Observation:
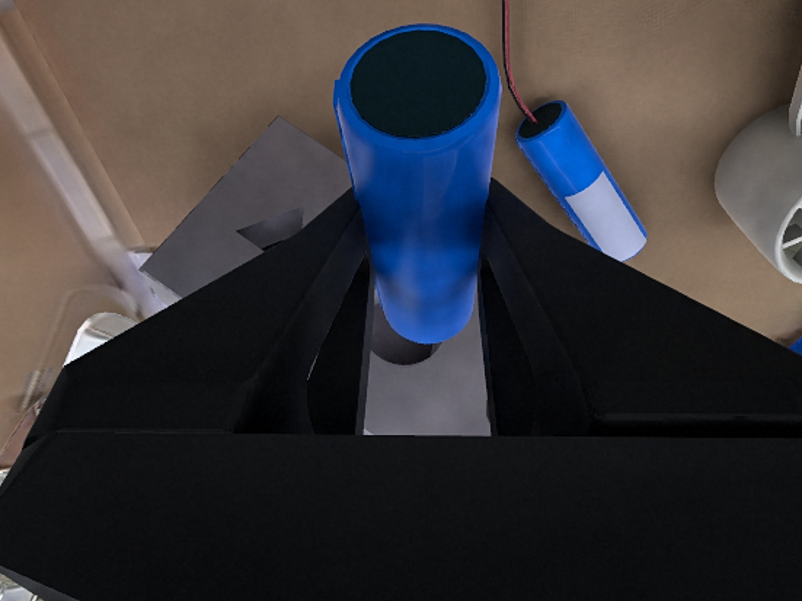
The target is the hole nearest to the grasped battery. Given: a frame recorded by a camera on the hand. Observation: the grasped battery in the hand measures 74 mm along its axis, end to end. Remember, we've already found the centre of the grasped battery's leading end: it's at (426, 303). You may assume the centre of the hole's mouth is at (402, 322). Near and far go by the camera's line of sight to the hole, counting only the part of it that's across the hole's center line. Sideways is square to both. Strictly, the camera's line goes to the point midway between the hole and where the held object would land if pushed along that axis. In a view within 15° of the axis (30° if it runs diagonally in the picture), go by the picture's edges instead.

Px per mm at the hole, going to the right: 3.3
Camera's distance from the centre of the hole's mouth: 18.0 cm
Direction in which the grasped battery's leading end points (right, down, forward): [0.11, 0.36, 0.93]
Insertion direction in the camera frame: [-0.11, 0.27, 0.96]
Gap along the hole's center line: 33.1 mm
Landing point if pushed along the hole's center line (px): (405, 337)
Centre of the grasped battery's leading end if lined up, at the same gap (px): (422, 285)

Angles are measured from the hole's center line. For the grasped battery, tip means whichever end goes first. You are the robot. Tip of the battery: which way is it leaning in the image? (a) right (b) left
a

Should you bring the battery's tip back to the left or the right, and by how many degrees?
The left, 13°

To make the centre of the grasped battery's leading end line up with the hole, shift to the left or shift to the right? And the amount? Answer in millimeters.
3.2 mm left

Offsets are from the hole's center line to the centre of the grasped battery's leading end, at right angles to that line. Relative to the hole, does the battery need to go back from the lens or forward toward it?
Back from the lens, 3.7 mm.

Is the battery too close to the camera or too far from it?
Too close
